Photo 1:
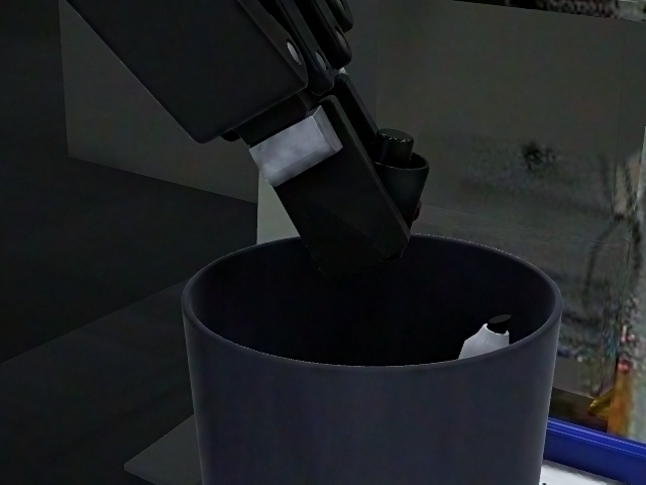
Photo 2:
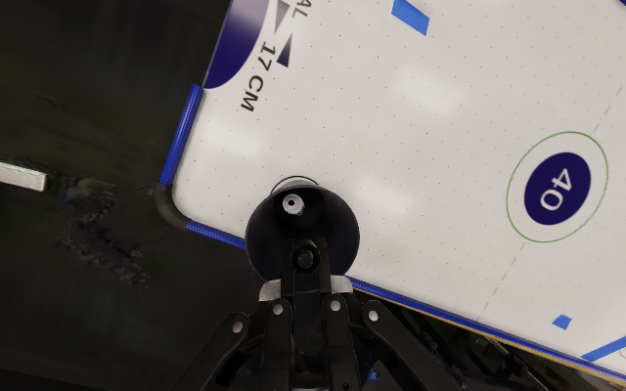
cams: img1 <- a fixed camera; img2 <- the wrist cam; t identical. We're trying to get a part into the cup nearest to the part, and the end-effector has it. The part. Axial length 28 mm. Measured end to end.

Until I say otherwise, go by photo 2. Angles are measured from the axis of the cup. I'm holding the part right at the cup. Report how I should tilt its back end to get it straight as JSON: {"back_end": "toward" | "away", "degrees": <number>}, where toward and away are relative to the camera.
{"back_end": "away", "degrees": 13}
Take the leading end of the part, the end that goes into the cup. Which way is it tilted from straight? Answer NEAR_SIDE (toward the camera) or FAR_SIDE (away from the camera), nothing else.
FAR_SIDE
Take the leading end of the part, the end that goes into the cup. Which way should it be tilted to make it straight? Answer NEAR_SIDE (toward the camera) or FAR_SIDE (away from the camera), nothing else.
NEAR_SIDE
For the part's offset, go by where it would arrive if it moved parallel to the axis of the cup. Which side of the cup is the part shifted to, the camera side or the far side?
The far side, 0.8 mm.
